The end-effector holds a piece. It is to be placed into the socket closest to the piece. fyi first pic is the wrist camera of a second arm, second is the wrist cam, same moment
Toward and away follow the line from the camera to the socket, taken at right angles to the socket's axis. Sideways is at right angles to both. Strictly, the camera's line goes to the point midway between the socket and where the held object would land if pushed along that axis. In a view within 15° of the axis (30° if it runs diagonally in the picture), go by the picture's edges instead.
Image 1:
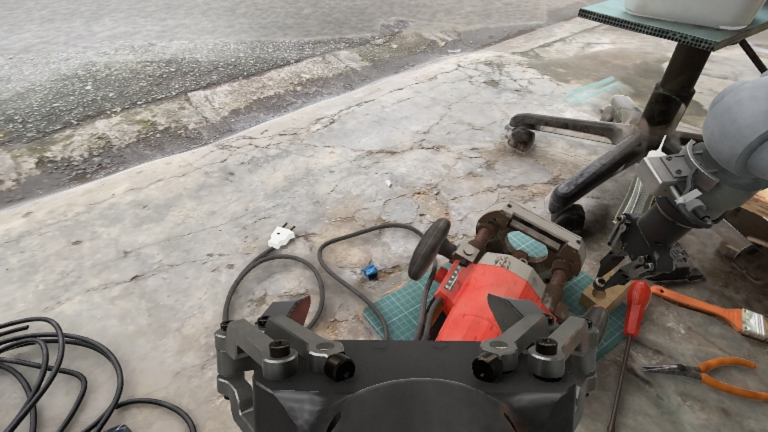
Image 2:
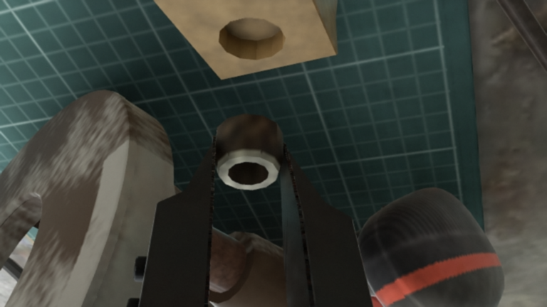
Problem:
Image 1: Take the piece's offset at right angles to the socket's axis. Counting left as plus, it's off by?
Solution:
2.2 mm
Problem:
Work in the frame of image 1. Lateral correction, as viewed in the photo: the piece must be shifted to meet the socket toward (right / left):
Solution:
Right
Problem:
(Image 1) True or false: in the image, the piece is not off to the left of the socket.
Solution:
False
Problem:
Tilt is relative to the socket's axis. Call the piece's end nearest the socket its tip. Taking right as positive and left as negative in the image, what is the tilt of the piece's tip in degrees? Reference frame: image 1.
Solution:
-9.5°
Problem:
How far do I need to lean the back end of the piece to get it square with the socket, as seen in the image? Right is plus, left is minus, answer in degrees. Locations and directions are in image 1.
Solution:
-9.5°
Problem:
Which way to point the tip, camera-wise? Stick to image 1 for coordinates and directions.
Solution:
Away from the camera.
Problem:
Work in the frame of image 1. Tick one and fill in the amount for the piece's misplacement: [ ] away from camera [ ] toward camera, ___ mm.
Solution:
Toward camera, 1.9 mm
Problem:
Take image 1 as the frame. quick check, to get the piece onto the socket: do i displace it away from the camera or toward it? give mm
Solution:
away from the camera, 1.9 mm
